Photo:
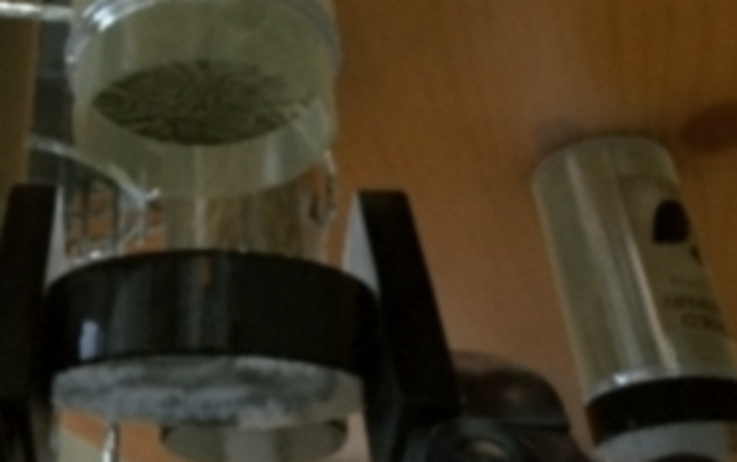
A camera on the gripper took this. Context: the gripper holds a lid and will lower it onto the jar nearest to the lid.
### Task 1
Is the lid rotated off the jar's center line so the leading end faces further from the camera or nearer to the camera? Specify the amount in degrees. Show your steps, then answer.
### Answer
If it were straight, the lid would be seen about 67° from end-on
It's seen about 73° from end-on
Its tail end leans 73 - 67 = 6° further from the camera, so its leading end points nearer to the camera
Final answer: 6 deg nearer
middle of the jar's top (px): [204, 134]
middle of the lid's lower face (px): [208, 305]
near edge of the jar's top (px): [202, 53]
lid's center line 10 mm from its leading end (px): [209, 379]
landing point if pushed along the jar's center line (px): [205, 134]
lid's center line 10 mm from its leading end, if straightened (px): [210, 377]
